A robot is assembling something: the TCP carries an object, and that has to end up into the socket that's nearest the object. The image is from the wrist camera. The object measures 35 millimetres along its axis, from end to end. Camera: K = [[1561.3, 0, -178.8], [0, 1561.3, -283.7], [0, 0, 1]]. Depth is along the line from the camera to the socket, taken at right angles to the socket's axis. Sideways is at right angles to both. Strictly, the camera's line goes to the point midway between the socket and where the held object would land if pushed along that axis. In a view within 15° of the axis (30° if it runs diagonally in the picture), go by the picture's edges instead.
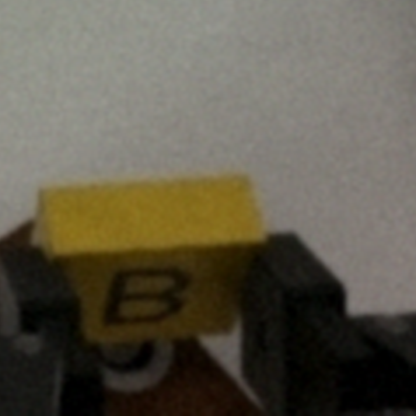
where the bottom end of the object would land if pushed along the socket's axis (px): (116,352)

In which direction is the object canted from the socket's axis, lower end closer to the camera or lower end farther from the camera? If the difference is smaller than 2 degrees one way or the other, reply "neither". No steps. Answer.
farther

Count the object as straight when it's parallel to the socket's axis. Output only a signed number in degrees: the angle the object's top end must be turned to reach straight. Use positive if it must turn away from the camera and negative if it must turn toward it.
4
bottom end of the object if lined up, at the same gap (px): (123,337)
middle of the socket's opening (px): (121,342)
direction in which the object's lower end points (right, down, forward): [0.01, 0.74, 0.68]
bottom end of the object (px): (117,347)

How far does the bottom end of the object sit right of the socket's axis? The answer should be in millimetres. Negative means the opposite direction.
-0.4

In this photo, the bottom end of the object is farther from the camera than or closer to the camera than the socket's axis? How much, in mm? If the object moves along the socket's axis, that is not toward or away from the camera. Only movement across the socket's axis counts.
1.8 mm closer
